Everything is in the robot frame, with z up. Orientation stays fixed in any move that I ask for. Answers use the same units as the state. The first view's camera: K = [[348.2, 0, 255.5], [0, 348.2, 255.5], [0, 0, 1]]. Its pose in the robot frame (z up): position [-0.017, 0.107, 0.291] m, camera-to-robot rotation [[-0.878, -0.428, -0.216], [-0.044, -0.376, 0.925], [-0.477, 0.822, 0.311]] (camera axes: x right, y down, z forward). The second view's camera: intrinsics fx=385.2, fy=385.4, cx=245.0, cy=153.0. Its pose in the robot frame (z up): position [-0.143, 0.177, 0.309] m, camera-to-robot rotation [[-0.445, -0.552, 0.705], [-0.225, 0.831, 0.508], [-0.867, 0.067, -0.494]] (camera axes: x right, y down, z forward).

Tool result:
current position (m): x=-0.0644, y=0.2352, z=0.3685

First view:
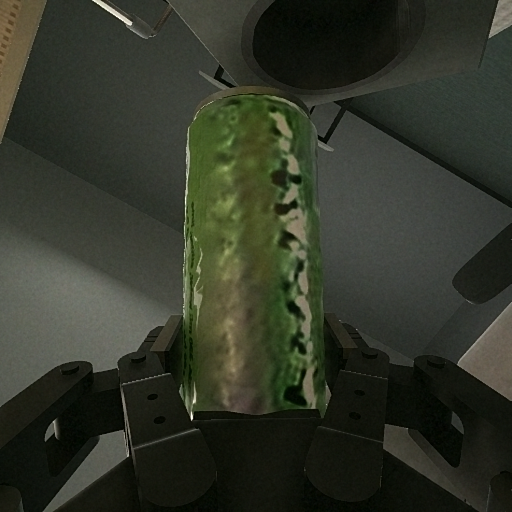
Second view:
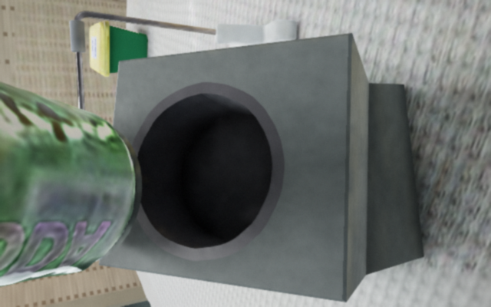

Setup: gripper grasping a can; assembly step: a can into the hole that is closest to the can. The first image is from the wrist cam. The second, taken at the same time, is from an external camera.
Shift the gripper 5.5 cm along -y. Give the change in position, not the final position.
x=0.0000, y=-0.0550, z=0.0000
